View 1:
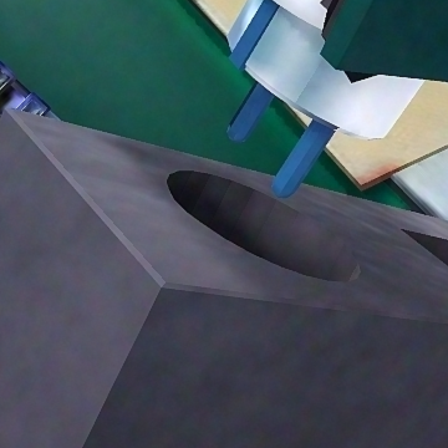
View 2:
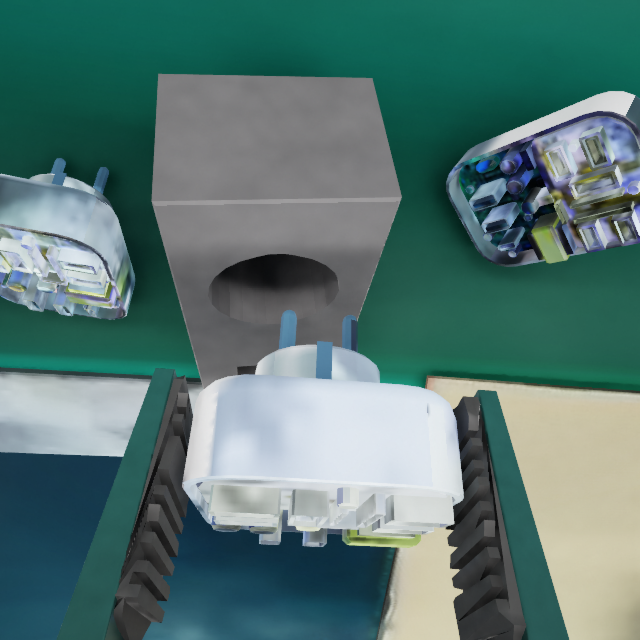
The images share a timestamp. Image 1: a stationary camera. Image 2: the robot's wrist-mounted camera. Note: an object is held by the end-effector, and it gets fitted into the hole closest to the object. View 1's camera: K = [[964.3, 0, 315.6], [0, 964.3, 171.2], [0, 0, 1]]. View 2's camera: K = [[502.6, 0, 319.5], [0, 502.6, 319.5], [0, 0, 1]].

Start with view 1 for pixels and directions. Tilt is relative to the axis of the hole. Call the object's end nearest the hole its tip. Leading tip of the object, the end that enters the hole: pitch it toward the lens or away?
Toward the lens

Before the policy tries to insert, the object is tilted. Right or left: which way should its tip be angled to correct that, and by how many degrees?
Right, 6 degrees

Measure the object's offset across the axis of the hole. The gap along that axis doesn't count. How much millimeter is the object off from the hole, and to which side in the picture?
6.7 mm to the left

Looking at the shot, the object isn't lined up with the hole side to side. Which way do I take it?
Right

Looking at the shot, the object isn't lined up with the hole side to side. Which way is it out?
Left

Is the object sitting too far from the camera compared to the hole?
Yes

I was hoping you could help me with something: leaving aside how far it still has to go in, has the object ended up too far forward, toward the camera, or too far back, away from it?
back

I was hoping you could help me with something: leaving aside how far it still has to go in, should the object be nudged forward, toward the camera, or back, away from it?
forward
